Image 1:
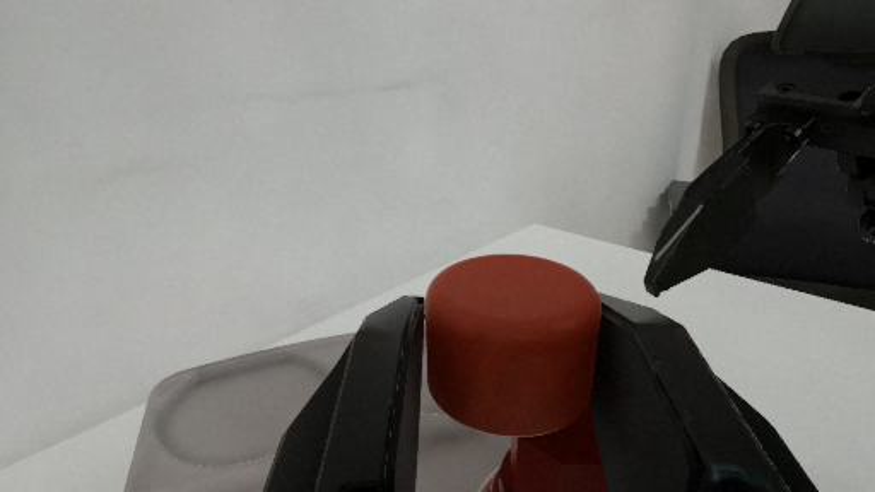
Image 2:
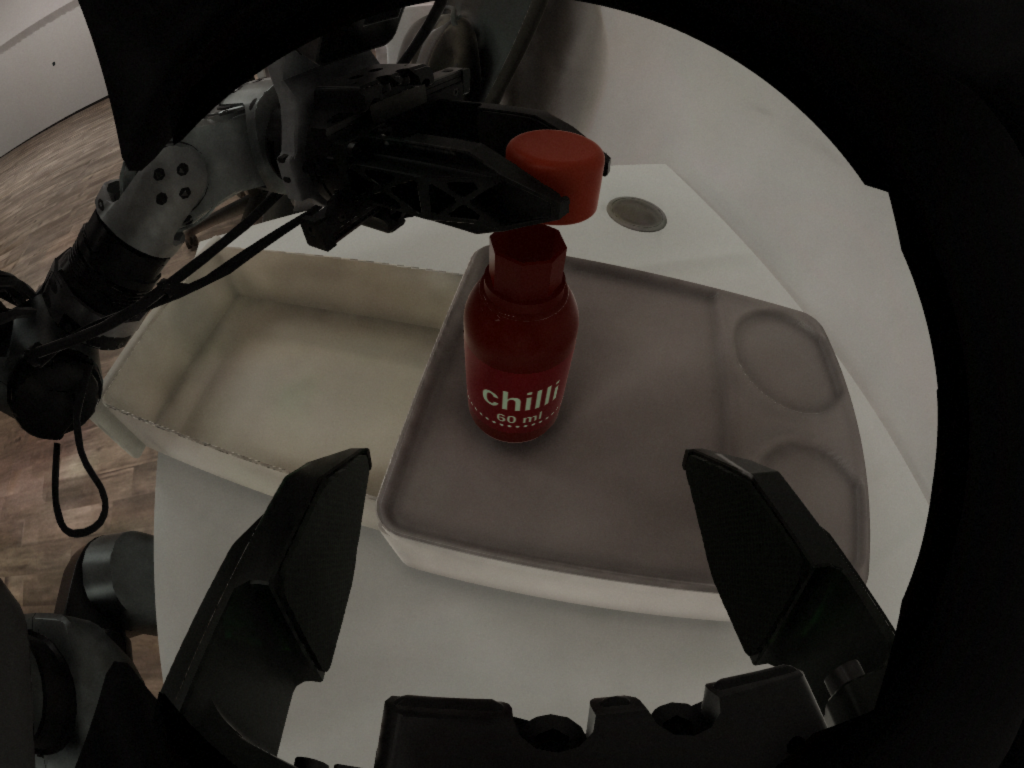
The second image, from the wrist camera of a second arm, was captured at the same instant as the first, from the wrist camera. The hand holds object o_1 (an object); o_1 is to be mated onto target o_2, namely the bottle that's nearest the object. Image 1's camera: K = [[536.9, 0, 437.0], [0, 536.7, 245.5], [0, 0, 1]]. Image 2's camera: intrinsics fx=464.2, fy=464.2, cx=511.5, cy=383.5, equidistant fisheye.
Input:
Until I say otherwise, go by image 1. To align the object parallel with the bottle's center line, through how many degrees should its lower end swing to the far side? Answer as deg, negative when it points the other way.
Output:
-1
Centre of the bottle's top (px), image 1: (576, 418)
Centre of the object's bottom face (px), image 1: (508, 379)
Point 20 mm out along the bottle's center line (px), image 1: (586, 329)
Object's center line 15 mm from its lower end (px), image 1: (511, 310)
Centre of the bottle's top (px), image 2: (528, 241)
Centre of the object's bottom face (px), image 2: (551, 200)
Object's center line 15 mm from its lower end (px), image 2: (555, 160)
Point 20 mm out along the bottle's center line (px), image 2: (533, 188)
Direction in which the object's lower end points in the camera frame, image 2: [-0.03, 0.59, 0.80]
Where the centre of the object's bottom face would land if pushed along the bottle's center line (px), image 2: (548, 222)
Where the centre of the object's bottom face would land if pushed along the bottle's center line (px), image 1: (505, 418)
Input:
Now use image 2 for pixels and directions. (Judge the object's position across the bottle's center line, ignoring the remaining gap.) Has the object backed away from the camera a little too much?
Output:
Yes
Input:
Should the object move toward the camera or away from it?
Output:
toward
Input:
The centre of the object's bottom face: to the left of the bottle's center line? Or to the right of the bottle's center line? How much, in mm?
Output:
5.8 mm right
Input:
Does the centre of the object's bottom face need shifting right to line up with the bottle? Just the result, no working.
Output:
No
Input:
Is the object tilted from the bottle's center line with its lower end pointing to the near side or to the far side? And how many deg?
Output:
1° to the near side
